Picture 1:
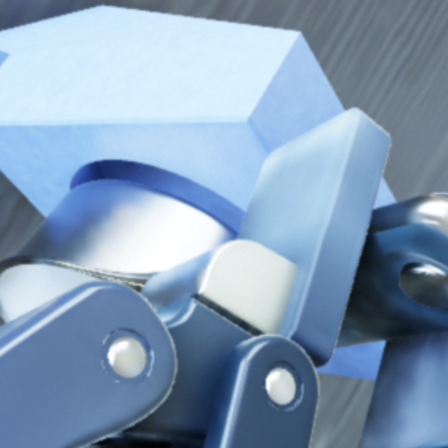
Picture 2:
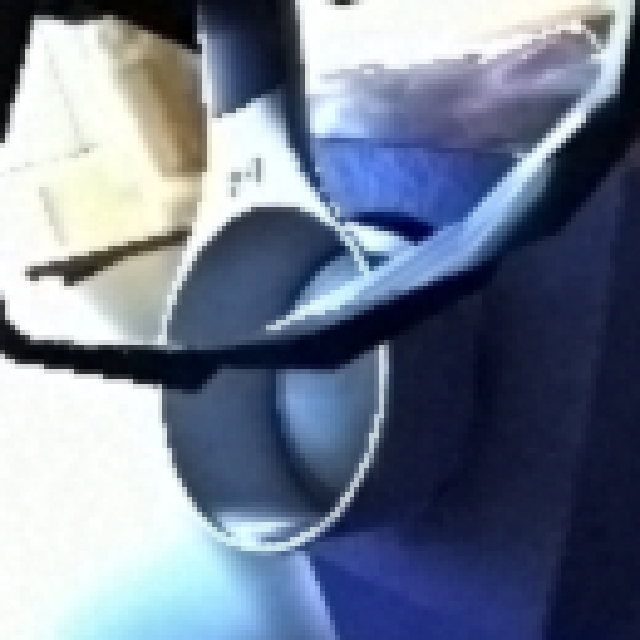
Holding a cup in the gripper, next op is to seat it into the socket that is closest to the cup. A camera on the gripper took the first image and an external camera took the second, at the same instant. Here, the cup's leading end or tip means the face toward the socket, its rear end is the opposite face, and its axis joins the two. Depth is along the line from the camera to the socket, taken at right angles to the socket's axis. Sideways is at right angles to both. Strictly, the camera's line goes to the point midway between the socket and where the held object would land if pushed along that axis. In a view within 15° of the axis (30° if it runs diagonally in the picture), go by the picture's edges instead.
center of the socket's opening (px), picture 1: (187, 248)
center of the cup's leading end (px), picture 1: (176, 260)
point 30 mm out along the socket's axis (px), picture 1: (117, 366)
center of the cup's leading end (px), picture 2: (365, 381)
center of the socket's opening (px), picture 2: (371, 364)
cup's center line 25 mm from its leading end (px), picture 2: (257, 374)
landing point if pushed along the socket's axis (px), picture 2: (374, 381)
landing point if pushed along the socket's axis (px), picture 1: (181, 252)
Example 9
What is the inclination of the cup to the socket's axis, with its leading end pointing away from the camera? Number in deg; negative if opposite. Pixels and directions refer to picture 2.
-1
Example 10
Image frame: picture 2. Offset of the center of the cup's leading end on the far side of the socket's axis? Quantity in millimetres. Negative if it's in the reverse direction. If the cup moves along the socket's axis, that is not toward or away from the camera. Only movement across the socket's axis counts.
-0.9
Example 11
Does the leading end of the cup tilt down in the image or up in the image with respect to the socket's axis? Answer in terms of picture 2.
down
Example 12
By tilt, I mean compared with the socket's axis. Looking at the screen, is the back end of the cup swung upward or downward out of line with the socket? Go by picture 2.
upward
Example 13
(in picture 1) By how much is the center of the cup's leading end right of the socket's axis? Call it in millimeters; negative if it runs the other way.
-0.7
